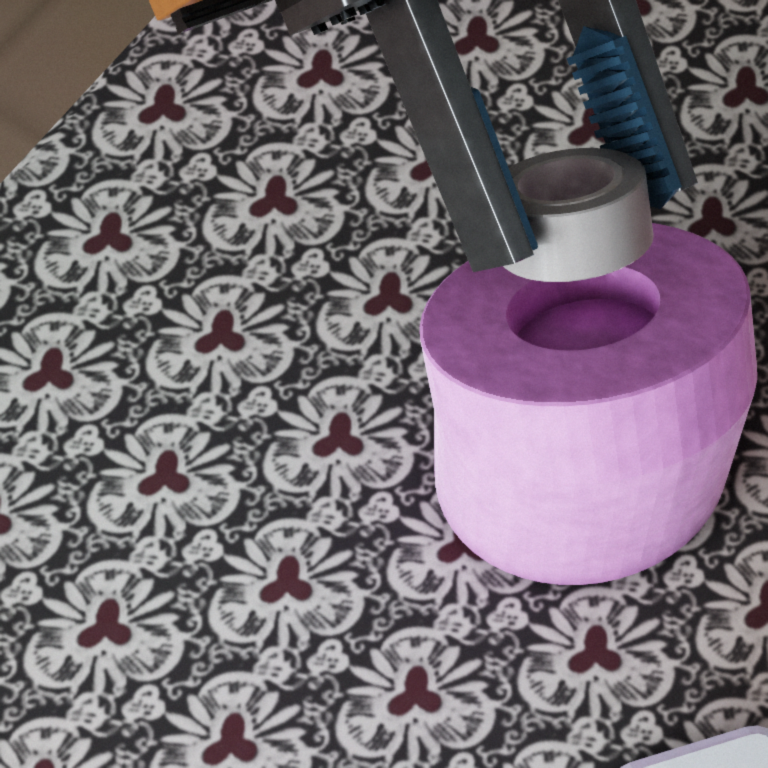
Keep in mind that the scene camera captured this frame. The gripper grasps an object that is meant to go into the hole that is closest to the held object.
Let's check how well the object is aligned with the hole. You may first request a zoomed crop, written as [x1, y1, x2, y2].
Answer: [470, 110, 730, 370]
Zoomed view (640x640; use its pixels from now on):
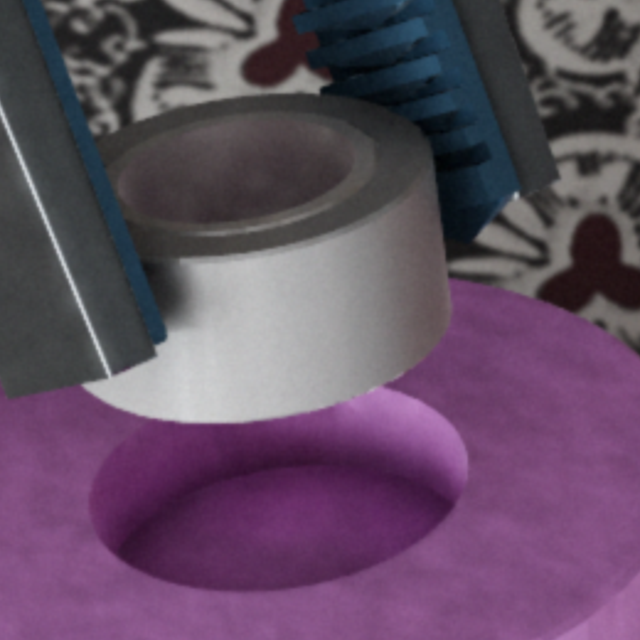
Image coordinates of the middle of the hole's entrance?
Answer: [277, 482]
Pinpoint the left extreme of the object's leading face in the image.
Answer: [70, 363]
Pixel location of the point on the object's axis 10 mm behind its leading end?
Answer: [247, 248]
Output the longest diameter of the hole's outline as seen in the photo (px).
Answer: 381
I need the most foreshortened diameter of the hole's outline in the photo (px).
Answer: 207
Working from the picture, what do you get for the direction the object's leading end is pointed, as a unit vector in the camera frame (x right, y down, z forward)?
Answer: [0.17, 0.86, 0.48]
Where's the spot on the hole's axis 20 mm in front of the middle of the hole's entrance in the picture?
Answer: [254, 322]
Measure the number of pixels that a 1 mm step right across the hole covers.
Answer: 9.5
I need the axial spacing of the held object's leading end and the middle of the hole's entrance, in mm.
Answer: 19
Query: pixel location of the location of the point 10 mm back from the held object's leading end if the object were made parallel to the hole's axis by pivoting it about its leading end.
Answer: [248, 252]
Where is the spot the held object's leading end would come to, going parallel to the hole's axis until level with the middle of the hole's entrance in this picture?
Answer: [282, 491]
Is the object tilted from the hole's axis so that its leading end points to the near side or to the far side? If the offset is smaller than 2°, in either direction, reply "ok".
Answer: Near side
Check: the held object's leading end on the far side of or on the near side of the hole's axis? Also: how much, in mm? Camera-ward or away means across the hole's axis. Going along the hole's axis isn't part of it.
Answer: 2 mm to the near side
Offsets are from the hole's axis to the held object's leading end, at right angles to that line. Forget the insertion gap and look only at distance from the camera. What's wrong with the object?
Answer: Too close to the camera.
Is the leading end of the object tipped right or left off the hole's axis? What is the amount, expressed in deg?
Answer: 0°
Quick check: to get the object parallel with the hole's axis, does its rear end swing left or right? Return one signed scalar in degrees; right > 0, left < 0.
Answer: 0
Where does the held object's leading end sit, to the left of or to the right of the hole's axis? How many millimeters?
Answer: 0 mm
